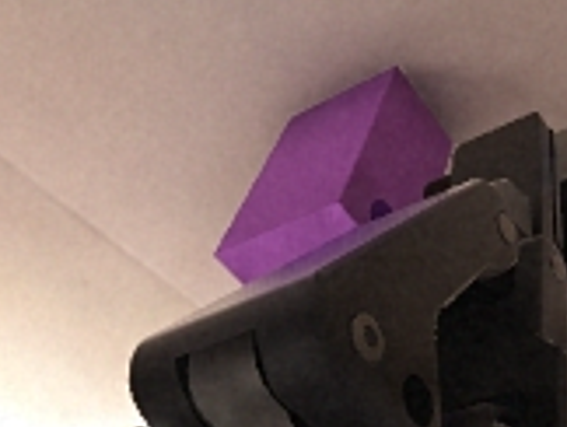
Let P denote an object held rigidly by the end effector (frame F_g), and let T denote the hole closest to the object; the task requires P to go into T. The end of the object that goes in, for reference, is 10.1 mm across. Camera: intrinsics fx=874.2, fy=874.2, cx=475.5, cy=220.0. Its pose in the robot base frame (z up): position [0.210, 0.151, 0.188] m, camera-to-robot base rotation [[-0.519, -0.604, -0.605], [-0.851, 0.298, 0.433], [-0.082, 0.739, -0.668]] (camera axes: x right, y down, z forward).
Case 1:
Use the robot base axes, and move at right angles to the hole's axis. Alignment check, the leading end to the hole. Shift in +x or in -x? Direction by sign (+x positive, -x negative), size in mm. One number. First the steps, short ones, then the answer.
Move down in the image ≈ -0.4 mm, along [-0.77, -0.02, 0.63]
Move away from the camera ≈ 3.2 mm, along [-0.63, -0.02, -0.77]
x: -0.4 × -0.77 + 3.2 × -0.63 = -1.7 mm
Answer: -1.7

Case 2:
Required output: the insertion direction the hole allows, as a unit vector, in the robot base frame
[-0.03, 1.00, 0.00]

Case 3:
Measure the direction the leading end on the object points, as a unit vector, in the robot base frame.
[-0.02, 1.00, 0.01]

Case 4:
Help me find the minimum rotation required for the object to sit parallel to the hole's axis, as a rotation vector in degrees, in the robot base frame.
[0, 0, 0]

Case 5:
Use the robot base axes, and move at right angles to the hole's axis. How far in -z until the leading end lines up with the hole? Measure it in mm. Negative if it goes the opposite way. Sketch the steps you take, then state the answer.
Move down in the image ≈ -0.4 mm, along [-0.77, -0.02, 0.63]
Move away from the camera ≈ 3.2 mm, along [-0.63, -0.02, -0.77]
z: -0.4 × 0.63 + 3.2 × -0.77 = -2.7 mm
Answer: 2.7

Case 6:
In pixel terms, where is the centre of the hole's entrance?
(385, 221)

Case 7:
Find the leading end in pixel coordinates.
(434, 203)

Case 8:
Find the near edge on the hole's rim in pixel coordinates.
(373, 225)

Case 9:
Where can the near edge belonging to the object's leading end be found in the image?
(425, 207)

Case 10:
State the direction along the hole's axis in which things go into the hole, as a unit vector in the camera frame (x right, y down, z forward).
[-0.84, 0.31, 0.45]

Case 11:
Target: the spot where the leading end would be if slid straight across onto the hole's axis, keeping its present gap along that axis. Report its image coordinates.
(440, 199)

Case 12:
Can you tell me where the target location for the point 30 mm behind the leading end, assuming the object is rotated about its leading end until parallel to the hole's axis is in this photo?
(552, 157)

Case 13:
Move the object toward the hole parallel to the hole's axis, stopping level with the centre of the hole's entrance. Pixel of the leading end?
(378, 225)
